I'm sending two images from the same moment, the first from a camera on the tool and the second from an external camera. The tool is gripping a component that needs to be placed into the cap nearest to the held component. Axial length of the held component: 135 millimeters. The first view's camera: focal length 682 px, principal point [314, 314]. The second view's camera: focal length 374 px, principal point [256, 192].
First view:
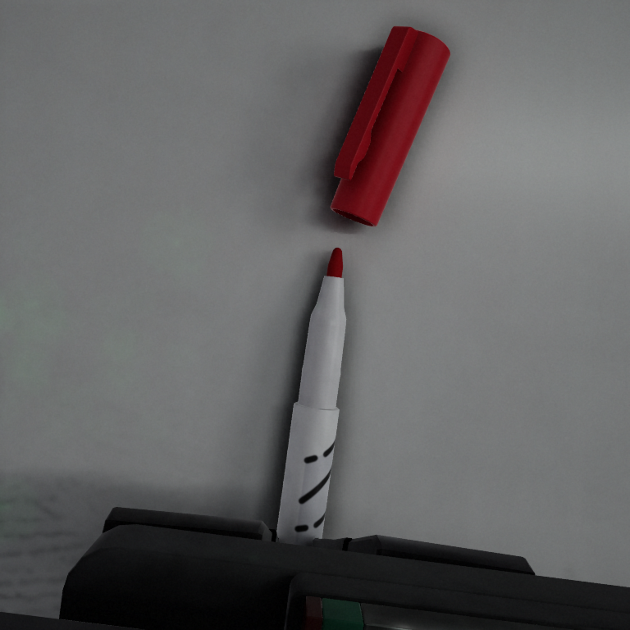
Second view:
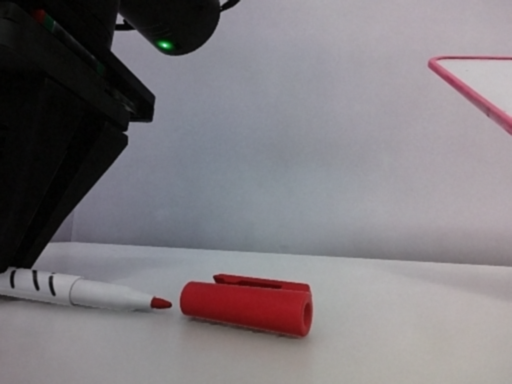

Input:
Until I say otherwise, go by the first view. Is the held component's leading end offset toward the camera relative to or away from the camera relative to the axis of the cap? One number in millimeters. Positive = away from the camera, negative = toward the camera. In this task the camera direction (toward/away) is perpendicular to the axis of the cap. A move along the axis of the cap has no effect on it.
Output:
3
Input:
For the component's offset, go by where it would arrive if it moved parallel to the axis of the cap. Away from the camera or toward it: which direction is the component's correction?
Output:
Toward the camera.
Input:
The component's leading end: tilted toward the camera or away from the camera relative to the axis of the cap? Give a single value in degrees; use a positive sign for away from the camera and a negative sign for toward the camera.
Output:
2
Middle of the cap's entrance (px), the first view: [353, 217]
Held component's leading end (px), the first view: [338, 247]
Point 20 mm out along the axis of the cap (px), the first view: [318, 303]
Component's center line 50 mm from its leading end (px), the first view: [307, 472]
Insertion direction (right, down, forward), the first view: [0.38, -0.93, -0.04]
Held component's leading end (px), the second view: [171, 305]
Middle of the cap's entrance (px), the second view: [189, 298]
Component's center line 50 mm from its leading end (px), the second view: [41, 285]
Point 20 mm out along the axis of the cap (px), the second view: [141, 291]
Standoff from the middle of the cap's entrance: 7 mm
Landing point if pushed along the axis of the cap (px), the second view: [189, 308]
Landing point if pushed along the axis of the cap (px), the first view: [349, 218]
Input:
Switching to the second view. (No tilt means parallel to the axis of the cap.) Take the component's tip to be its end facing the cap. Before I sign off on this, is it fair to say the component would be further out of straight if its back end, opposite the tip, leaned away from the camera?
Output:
No
